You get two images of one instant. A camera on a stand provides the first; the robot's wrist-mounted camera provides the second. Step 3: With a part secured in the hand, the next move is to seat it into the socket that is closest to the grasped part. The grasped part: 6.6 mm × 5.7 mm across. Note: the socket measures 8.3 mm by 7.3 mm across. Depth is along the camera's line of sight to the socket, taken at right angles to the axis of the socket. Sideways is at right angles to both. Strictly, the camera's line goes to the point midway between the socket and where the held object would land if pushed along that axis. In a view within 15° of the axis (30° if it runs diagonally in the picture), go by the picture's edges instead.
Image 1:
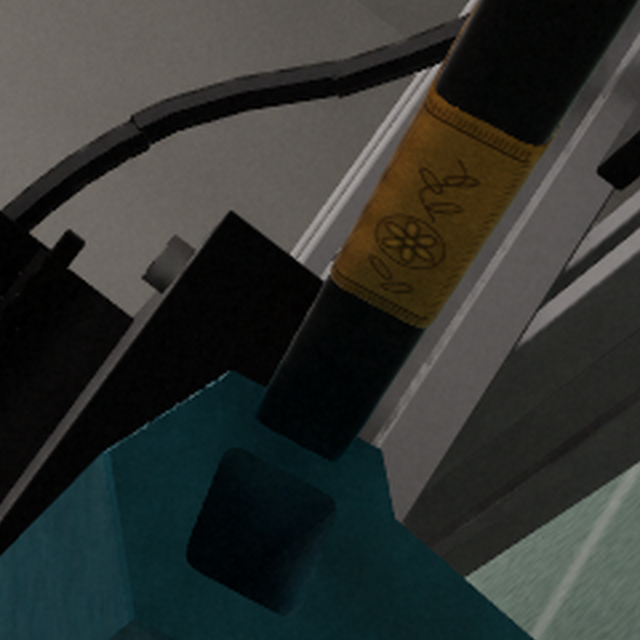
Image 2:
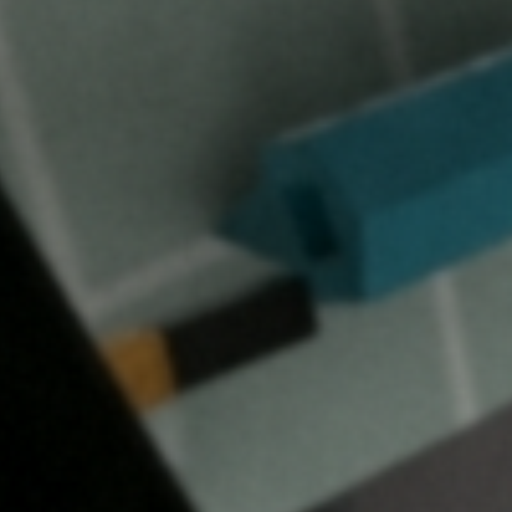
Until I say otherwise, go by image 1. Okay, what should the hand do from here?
Tilt the part's tail end 8° toward the bottom of the picture and 8° to the far side, pivoting on its leading end. Roll it 6° counterclockwise, as seen from its tail end. Move the part 3 mm toward the bottom of the picture and 5 mm to the near side. Then guide it straight in.
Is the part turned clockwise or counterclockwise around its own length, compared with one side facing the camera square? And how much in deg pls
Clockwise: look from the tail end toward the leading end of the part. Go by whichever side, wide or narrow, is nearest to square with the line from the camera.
counterclockwise, 2°
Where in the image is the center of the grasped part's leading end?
(316, 402)
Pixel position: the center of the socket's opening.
(261, 531)
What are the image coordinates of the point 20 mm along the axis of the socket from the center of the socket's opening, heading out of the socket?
(428, 396)
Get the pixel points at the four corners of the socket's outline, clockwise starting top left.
(227, 440), (341, 501), (296, 624), (179, 562)
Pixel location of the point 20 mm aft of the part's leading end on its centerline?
(414, 237)
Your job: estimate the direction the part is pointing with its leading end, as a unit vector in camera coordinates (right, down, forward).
[-0.07, 0.42, 0.90]
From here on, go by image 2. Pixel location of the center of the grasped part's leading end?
(300, 302)
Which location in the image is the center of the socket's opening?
(312, 224)
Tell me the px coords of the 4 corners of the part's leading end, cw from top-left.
(275, 269), (312, 270), (326, 336), (289, 333)
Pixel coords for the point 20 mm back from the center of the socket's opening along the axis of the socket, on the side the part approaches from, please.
(132, 300)
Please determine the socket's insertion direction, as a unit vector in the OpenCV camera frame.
[0.83, -0.36, 0.43]
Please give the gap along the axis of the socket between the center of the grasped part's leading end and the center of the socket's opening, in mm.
4 mm
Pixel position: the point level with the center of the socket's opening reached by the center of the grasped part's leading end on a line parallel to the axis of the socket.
(338, 285)
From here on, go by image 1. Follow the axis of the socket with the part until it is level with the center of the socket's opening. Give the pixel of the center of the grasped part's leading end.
(283, 431)
